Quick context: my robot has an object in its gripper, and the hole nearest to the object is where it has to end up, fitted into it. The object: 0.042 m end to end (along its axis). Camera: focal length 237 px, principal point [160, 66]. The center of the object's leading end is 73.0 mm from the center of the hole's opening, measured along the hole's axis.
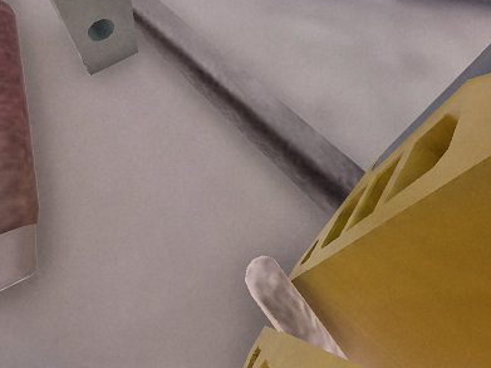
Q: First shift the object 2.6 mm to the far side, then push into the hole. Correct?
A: Not yet. That move goes the wrong way. Tilt the object's tail end 3 degrees left and 23 degrees to the near side, pivoting on its leading end. Shift the object 2.6 mm to the near side. Then slide it straight in.
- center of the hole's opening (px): [101, 30]
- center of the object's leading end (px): [258, 270]
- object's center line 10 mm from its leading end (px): [289, 312]
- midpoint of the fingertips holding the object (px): [304, 341]
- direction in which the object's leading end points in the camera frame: [-0.60, -0.80, 0.06]
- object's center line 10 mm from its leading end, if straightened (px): [298, 330]
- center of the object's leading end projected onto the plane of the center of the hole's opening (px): [104, 34]
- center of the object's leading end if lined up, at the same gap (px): [260, 275]
